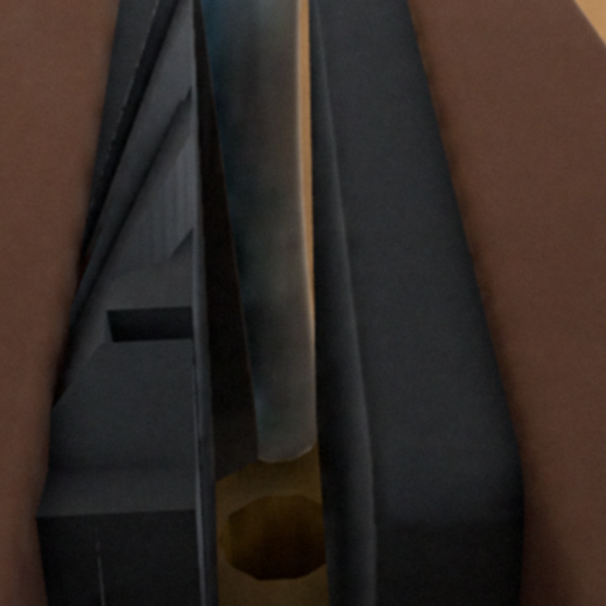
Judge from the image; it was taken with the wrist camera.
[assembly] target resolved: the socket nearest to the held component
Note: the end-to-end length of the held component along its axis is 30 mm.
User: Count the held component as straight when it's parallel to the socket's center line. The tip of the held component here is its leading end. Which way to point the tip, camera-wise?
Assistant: Away from the camera.

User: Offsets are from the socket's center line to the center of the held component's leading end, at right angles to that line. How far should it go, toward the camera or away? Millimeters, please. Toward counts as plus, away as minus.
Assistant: +5.1 mm

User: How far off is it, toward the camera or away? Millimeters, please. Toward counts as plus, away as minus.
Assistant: -5.1 mm

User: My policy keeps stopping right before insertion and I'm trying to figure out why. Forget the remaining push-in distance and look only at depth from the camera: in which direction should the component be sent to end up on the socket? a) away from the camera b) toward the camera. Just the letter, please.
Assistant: b
